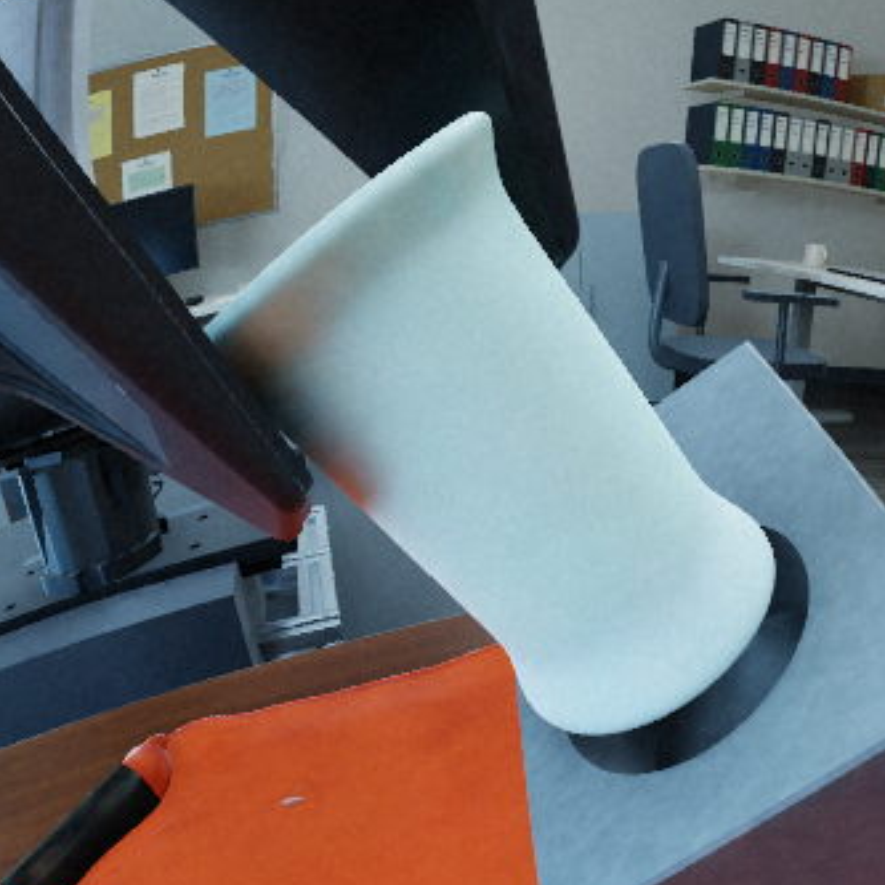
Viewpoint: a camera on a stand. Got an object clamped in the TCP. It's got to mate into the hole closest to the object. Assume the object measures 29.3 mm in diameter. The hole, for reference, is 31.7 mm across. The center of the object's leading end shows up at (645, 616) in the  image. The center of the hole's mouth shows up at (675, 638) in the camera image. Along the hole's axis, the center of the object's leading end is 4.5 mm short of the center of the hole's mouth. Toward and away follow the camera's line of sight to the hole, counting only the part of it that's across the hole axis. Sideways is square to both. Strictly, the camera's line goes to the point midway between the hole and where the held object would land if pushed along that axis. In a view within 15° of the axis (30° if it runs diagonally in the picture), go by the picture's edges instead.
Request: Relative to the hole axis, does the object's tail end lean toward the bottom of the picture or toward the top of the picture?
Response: Up
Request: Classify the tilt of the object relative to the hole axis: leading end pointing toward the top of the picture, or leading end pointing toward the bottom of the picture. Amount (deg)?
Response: Down, 6.3°
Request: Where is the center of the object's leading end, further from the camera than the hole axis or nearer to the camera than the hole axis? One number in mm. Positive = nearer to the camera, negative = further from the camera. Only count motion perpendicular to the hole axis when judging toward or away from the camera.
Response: -0.4
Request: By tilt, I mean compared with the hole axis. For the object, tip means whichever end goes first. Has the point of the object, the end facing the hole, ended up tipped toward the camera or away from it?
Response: Away from it
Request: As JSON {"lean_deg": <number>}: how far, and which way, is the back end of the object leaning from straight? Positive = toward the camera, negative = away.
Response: {"lean_deg": 2.3}
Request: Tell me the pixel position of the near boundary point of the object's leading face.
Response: (718, 685)
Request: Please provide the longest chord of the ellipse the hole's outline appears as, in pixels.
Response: 300 px
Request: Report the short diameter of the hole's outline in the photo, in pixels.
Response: 186 px
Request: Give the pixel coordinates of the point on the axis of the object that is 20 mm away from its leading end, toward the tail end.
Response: (531, 479)
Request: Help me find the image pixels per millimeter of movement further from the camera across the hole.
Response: 5.8
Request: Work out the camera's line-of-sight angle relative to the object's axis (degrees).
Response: 52.8°
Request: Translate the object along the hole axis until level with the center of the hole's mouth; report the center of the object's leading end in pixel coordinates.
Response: (671, 639)
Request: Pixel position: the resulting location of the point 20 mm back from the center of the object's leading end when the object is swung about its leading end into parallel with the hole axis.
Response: (510, 494)
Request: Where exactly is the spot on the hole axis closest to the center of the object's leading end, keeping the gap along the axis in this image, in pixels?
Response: (649, 615)
